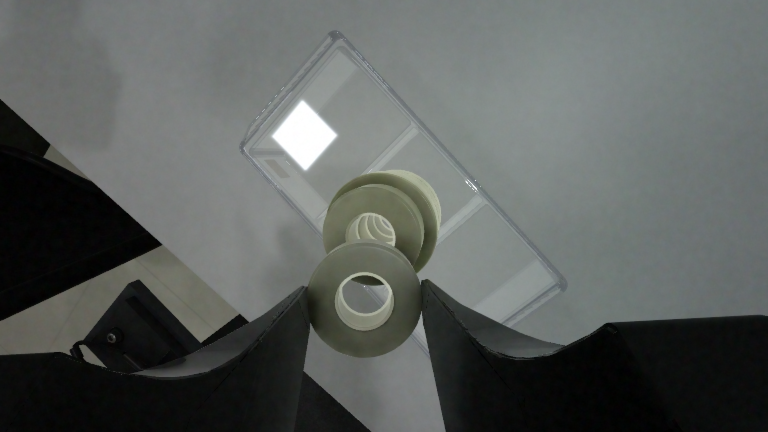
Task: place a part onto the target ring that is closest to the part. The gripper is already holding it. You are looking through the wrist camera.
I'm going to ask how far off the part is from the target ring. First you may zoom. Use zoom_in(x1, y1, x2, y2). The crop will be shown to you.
zoom_in(220, 130, 490, 400)
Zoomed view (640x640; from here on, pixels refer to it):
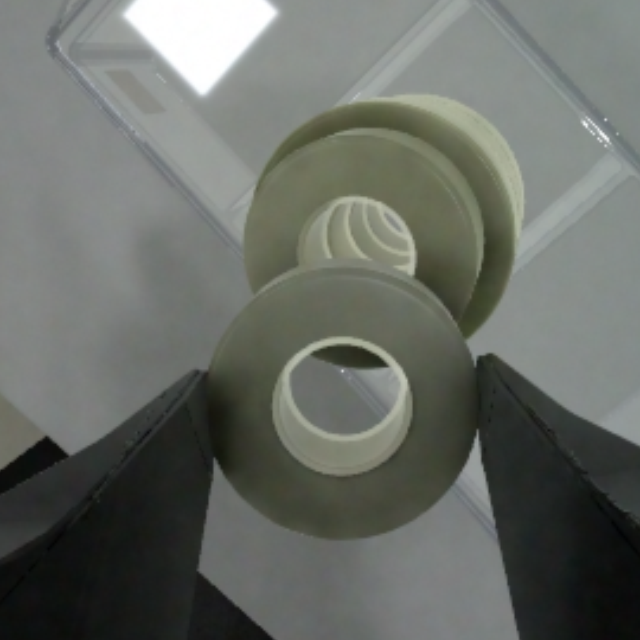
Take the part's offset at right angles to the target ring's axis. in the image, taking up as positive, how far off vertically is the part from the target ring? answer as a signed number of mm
-22 mm
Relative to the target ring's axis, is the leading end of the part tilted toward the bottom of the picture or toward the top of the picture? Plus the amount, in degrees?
Down, 8°
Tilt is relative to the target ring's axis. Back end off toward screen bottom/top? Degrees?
Toward screen top, 8°
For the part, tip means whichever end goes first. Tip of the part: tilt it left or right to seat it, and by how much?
Right by 12°
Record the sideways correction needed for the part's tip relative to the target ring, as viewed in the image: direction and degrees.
Right, 12°
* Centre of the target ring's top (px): (355, 256)
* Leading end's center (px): (345, 379)
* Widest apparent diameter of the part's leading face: 248 px
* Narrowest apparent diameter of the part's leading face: 243 px
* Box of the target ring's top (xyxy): [241, 136, 476, 371]
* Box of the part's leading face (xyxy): [221, 256, 468, 501]
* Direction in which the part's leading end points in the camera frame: [-0.02, -0.04, 1.00]
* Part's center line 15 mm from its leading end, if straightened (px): (324, 412)
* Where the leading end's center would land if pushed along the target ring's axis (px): (354, 365)
